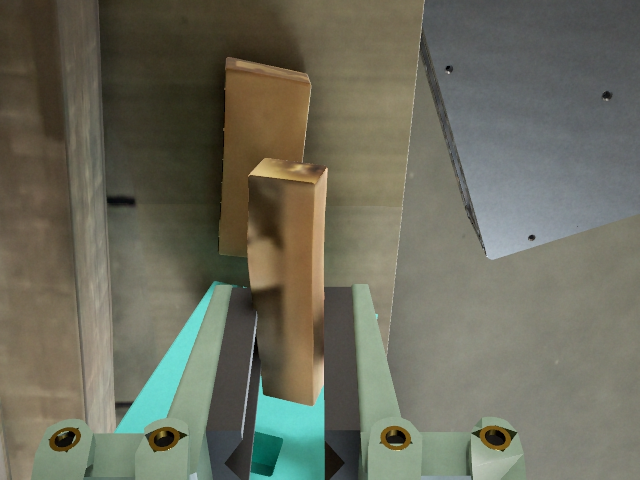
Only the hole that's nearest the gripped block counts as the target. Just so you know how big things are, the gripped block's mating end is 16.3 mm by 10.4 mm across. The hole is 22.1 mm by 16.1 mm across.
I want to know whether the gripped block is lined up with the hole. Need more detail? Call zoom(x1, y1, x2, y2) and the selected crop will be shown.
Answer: zoom(40, 100, 420, 480)
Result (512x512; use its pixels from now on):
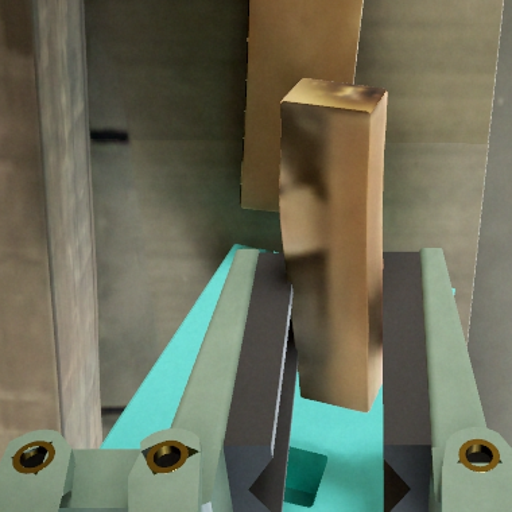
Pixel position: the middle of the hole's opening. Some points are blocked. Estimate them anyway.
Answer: [275, 469]
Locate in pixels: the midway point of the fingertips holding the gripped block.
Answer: [340, 298]
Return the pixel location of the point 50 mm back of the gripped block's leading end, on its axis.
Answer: [334, 197]
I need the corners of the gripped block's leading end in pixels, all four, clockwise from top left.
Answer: [317, 366], [385, 383], [369, 417], [298, 398]
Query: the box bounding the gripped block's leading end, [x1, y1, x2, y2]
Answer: [298, 366, 385, 417]
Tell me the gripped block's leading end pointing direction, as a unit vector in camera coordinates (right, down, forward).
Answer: [0.01, 0.84, 0.54]
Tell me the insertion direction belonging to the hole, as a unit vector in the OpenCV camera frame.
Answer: [-0.09, 0.86, 0.50]
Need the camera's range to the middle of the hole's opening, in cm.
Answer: 21.4 cm
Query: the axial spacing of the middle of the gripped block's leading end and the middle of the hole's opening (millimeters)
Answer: 25.0 mm
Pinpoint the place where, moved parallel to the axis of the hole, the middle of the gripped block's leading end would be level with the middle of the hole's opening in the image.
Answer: [334, 472]
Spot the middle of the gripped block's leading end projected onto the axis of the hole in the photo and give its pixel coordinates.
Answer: [279, 387]
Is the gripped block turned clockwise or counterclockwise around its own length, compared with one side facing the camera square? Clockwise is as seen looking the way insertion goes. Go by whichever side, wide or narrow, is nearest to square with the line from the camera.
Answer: clockwise
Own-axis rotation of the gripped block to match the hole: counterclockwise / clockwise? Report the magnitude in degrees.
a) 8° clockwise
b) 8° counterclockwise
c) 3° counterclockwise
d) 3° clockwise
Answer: b
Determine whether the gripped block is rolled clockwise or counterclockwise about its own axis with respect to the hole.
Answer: clockwise
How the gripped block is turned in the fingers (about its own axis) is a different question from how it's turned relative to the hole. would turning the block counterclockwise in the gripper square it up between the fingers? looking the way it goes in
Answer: yes
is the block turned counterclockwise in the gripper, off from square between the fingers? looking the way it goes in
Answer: no
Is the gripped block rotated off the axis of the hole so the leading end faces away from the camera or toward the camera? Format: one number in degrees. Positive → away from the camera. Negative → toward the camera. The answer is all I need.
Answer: 3
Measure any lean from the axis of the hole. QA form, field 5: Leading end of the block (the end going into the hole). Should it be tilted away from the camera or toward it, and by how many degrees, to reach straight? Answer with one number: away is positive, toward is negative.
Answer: -3°
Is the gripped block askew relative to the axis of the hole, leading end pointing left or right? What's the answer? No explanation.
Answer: right
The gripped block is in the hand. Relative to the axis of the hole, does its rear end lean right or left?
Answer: left
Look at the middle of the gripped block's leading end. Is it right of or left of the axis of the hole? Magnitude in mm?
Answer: right, 13.5 mm
